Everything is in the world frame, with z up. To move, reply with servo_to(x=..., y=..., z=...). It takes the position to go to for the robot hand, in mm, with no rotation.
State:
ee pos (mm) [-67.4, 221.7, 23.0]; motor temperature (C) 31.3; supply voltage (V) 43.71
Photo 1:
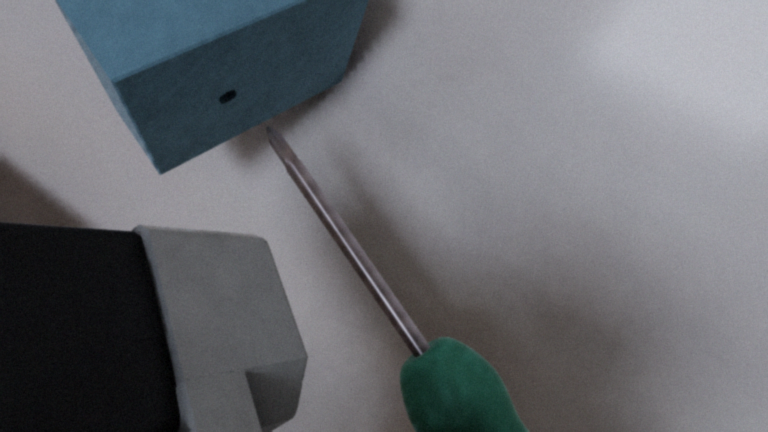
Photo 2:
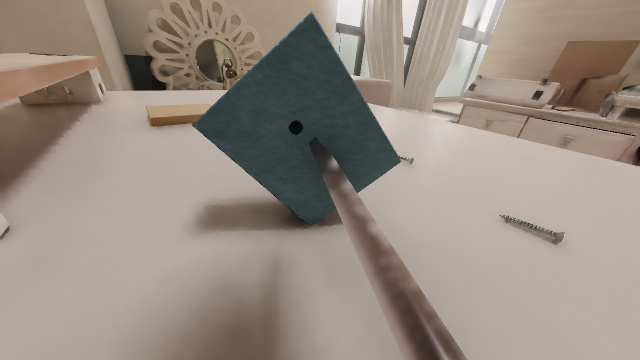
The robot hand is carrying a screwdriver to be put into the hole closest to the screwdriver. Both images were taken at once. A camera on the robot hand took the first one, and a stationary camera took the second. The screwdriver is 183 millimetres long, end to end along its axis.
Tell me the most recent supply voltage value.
43.71 V
